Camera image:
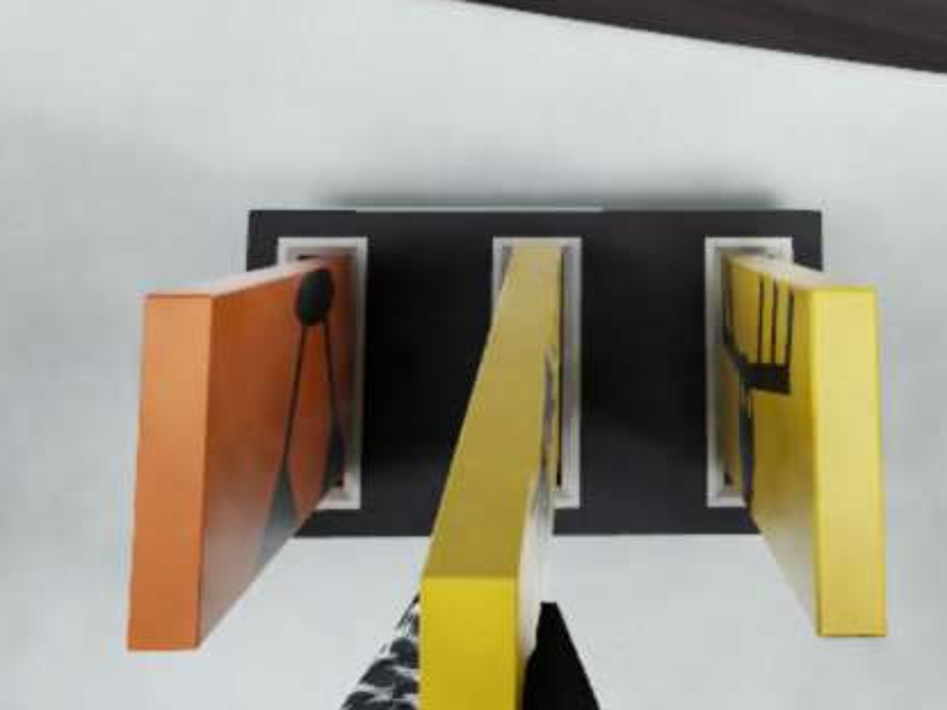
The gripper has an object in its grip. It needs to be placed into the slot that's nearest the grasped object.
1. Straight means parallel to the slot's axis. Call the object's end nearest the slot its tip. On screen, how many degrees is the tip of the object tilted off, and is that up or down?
13°, up

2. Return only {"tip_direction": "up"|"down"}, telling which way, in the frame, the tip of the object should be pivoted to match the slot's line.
{"tip_direction": "down"}

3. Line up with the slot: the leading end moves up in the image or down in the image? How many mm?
3.7 mm down

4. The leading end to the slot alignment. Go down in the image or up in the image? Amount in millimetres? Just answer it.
3.7 mm down

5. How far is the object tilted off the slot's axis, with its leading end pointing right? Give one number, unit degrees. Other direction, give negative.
+1
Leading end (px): (536, 351)
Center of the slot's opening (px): (535, 370)
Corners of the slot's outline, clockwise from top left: (503, 249), (568, 249), (568, 495), (501, 496)
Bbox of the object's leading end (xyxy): [512, 241, 560, 458]
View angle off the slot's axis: 9 deg
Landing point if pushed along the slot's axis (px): (537, 346)
